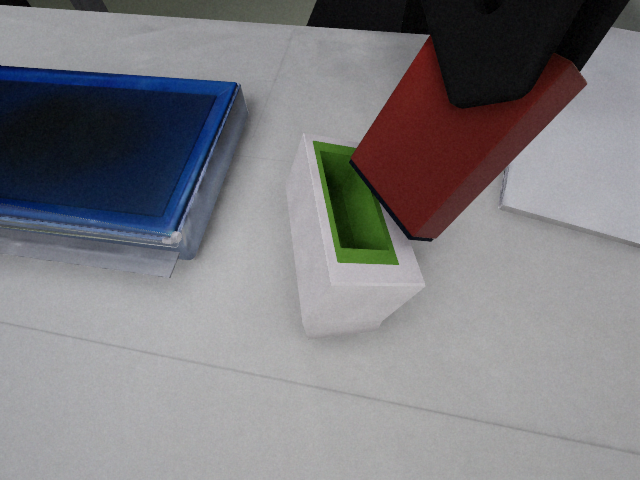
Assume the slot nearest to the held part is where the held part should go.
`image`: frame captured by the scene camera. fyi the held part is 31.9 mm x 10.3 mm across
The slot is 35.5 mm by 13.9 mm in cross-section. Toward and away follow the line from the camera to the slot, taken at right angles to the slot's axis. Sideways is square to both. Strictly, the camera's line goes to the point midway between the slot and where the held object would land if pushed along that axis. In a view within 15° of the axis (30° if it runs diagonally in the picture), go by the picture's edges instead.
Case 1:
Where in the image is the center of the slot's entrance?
[351, 196]
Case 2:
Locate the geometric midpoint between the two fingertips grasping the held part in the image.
[499, 112]
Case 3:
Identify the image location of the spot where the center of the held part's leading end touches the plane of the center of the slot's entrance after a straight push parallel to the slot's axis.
[379, 210]
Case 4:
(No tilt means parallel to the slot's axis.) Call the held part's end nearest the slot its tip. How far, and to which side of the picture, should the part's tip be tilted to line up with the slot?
3.5° to the right
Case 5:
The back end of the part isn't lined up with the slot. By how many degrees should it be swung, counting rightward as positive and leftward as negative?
-3.5°
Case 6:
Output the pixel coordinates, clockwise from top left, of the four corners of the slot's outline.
[319, 150], [360, 157], [389, 250], [340, 247]
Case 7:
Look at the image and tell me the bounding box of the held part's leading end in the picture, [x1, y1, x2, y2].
[347, 161, 432, 242]
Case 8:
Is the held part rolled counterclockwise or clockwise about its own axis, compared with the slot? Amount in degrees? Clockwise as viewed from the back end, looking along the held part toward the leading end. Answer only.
12.2° counterclockwise
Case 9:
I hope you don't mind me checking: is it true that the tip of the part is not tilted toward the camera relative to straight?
No
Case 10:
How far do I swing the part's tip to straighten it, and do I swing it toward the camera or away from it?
17.8°, away from the camera
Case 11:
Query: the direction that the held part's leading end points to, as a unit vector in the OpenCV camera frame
[-0.49, 0.69, 0.54]
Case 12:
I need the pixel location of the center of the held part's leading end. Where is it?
[387, 199]
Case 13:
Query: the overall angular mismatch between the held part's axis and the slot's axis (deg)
18.1
